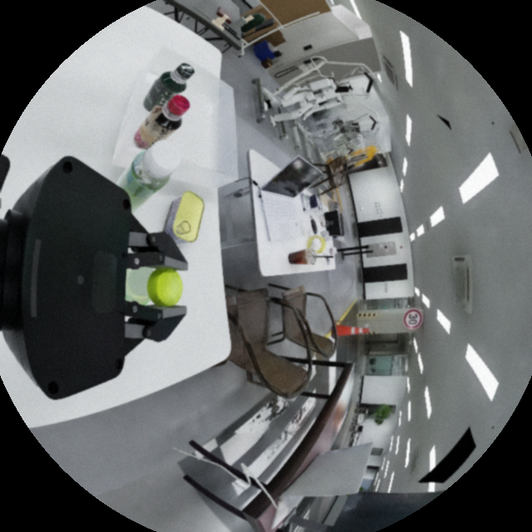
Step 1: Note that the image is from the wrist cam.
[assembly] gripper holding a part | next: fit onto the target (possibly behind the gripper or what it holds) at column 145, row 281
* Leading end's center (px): [161, 287]
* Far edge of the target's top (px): [158, 280]
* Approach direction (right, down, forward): [-0.83, 0.09, 0.55]
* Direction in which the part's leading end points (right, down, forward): [-0.95, 0.05, 0.32]
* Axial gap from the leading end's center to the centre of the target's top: 15 mm
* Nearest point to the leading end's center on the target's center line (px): [151, 280]
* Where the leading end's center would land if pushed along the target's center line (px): [154, 287]

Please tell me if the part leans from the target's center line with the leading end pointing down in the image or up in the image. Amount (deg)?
Up, 2°

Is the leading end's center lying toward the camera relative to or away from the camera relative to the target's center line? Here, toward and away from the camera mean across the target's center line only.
Away

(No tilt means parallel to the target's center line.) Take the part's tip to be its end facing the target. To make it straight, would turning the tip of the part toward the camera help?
No
